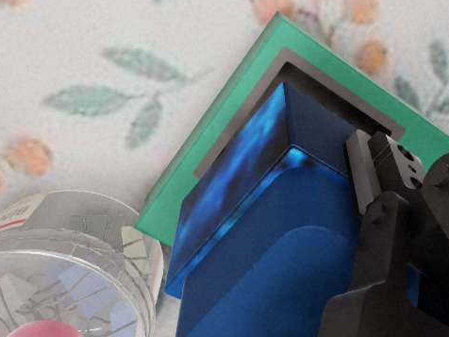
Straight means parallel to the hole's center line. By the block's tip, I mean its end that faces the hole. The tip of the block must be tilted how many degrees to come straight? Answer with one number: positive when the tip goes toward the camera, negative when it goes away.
-11°
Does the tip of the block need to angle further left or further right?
Further left
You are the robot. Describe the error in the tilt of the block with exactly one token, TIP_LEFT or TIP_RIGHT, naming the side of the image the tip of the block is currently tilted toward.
TIP_RIGHT
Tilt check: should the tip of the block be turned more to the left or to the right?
left
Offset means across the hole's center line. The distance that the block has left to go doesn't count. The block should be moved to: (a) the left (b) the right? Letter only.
b
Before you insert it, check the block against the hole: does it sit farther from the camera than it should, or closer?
Closer
